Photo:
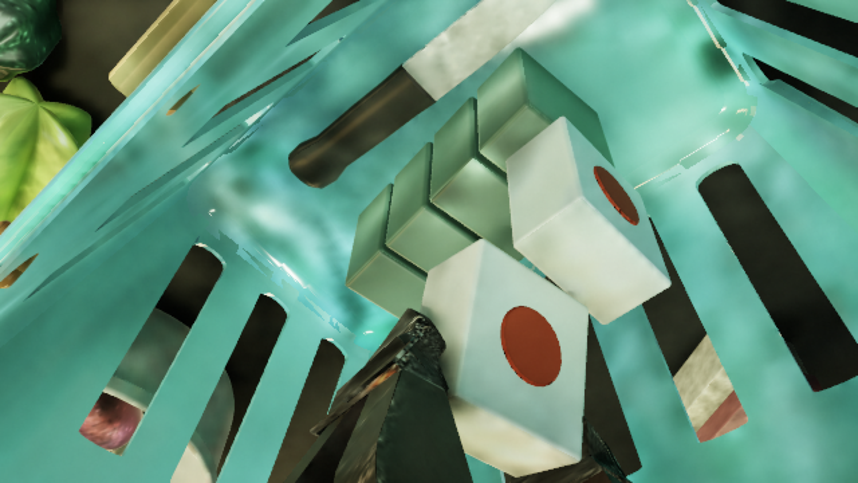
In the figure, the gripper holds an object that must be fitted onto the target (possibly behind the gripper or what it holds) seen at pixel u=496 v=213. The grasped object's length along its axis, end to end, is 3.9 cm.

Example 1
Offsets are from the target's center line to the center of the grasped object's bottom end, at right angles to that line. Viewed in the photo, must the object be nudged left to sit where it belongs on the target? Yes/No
Yes
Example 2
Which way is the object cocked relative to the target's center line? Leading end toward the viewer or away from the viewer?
Toward
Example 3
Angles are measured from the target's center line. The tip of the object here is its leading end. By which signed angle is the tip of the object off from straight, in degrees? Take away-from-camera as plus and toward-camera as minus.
-14°
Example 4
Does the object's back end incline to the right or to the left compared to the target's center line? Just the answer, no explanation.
Left
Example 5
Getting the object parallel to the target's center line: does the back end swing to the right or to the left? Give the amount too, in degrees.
Right, 10 degrees
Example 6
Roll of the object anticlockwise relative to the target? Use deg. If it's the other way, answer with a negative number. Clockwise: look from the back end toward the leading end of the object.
0
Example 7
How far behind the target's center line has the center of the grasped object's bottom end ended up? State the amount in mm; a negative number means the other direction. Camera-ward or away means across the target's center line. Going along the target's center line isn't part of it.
-5.0
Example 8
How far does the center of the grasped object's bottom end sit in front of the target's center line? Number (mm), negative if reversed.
+5.0
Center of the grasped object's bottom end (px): [509, 287]
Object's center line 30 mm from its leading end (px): [493, 401]
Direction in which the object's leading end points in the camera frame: [0.18, -0.78, 0.60]
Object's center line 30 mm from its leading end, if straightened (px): [516, 382]
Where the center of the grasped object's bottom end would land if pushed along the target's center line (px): [502, 198]
